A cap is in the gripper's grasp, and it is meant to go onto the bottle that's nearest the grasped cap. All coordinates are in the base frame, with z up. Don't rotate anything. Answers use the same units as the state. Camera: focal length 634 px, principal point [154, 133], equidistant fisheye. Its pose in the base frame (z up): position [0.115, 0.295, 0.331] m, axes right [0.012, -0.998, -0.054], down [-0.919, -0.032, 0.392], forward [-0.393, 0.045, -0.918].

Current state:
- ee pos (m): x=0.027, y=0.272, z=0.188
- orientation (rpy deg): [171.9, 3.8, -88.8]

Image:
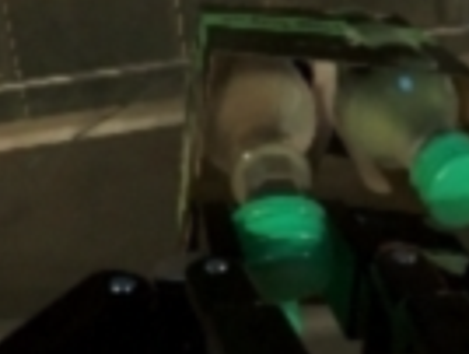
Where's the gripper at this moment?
x=0.027, y=0.272, z=0.188
